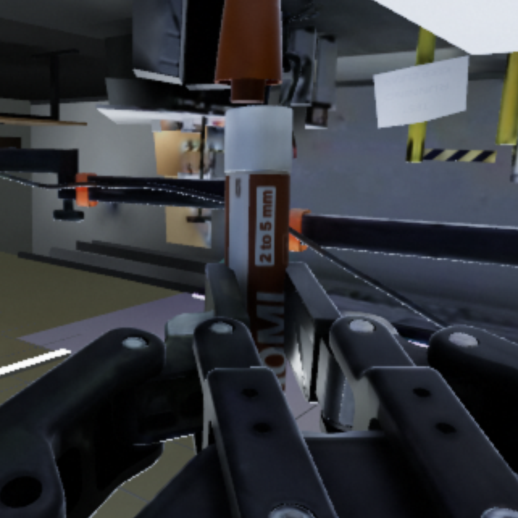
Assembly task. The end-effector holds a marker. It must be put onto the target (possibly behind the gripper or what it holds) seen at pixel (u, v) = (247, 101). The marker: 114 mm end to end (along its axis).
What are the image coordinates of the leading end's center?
(258, 110)

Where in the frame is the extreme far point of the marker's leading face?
(258, 115)

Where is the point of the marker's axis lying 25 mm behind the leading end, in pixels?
(257, 203)

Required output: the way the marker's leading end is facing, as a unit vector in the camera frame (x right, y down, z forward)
[0.00, -1.00, -0.09]

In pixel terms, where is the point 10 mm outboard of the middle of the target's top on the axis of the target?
(245, 138)

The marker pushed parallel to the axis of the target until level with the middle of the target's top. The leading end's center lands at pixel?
(259, 100)

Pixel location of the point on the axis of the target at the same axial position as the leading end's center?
(246, 111)

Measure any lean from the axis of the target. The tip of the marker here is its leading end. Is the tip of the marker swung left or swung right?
It's swung left.

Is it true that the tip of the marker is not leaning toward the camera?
Yes

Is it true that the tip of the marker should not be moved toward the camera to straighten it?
No

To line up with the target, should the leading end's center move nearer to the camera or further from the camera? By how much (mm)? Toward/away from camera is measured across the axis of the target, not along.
Unclear from this view: probably between 6.0 mm nearer and 16.0 mm further. A closer look or another angle would help.

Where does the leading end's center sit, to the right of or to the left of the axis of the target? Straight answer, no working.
right

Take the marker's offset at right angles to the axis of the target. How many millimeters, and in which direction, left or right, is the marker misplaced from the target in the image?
3.2 mm, right

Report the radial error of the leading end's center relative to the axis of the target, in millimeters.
5.9
